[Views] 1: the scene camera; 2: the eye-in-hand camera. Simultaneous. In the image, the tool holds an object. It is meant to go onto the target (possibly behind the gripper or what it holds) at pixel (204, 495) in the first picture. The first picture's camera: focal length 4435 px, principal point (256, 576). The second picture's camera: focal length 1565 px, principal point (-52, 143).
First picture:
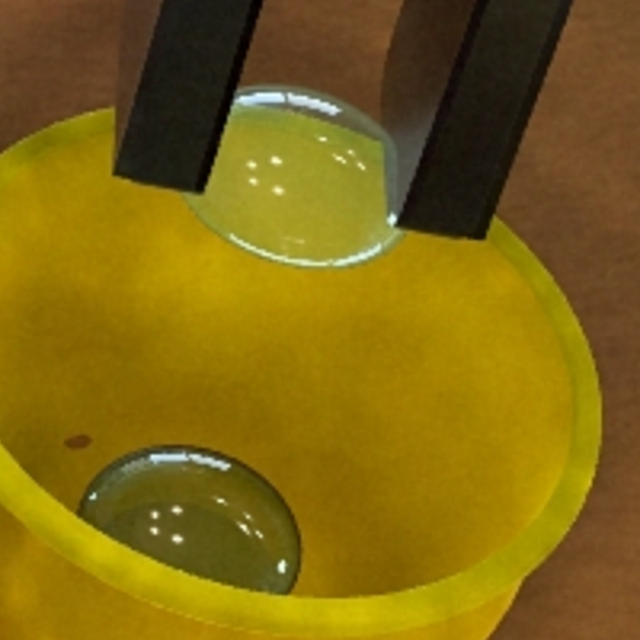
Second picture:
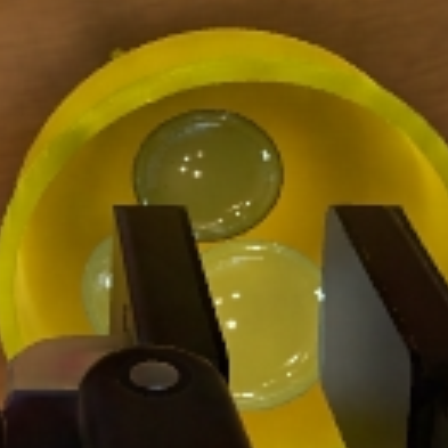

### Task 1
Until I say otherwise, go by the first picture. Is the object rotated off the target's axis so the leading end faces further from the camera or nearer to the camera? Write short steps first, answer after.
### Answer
If it were straight, the object would be seen about 47° from end-on
It's seen about 52° from end-on
Its rear end leans 52 - 47 = 5° further from the camera, so its leading end points nearer to the camera
So: Nearer
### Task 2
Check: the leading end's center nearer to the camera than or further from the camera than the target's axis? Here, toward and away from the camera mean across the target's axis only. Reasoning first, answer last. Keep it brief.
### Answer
The first picture: leading end at (286, 202), target at (204, 495)
The second picture: leading end at (243, 316), target at (212, 196)
Let g be the gap along the axis, d the offset away from the first picture's camera, and s the offset to the right in the first picture
s ≈ -1.6 mm
In the first picture it looks 25.2 mm out along the axis: 0.68 g + 0.73 d = 25.2
In the second picture it looks 14.0 mm out along the axis: 0.45 g - 0.77 d + 0.46 s = 14.0
Solving: g = 35.4 mm, d = 1.5 mm
So: Further
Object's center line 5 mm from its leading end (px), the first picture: (301, 156)
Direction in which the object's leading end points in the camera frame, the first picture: [-0.25, 0.70, 0.67]
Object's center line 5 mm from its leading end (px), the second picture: (251, 336)
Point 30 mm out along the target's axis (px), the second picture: (246, 306)
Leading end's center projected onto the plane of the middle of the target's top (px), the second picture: (204, 184)
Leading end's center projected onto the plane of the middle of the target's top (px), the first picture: (191, 478)
